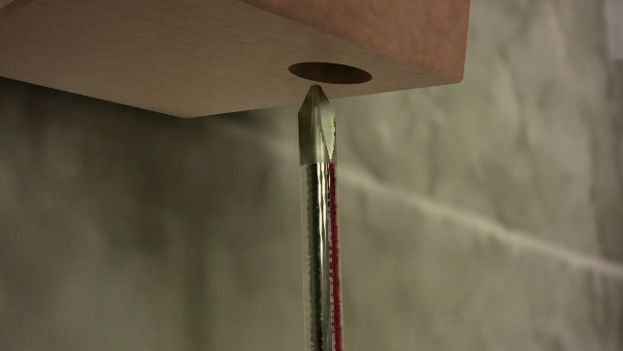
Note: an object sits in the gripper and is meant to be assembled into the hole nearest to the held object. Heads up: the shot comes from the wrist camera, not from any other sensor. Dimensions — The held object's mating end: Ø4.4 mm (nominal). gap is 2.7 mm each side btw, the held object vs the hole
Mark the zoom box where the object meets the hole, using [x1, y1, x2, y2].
[220, 0, 490, 270]
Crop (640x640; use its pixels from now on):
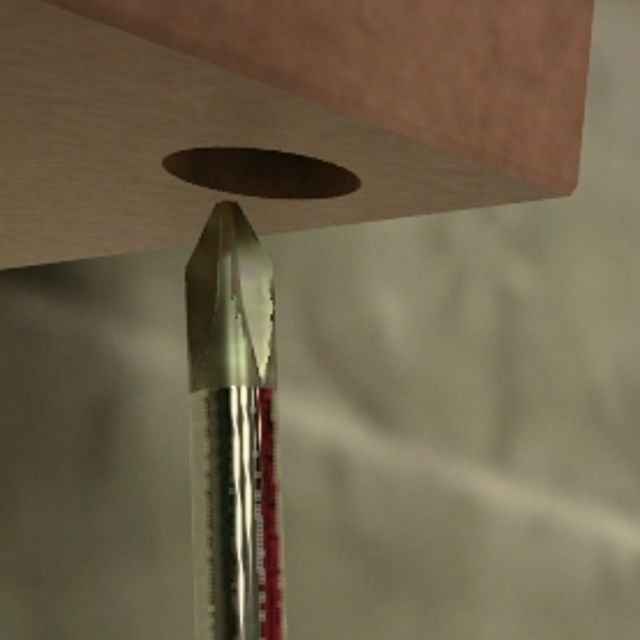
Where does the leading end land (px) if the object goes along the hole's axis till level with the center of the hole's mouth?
(229, 181)
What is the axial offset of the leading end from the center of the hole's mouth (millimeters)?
1 mm
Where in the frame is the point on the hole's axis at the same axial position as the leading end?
(258, 197)
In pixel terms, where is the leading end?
(226, 203)
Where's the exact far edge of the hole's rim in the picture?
(257, 197)
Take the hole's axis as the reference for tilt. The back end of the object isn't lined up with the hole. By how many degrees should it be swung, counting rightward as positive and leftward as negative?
-8.1°
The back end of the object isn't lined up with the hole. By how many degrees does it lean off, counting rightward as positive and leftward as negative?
+8.1°
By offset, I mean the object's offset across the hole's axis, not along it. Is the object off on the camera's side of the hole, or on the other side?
the other side
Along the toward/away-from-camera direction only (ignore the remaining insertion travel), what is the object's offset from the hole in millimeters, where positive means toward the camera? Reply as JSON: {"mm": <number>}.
{"mm": -2}
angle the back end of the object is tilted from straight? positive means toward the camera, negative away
+3.5°
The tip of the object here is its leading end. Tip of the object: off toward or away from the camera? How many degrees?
Away, 3.5°
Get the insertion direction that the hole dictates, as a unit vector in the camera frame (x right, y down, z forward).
[0.11, -0.99, 0.10]
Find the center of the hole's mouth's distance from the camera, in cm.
8.3 cm
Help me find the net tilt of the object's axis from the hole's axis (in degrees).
8.8°
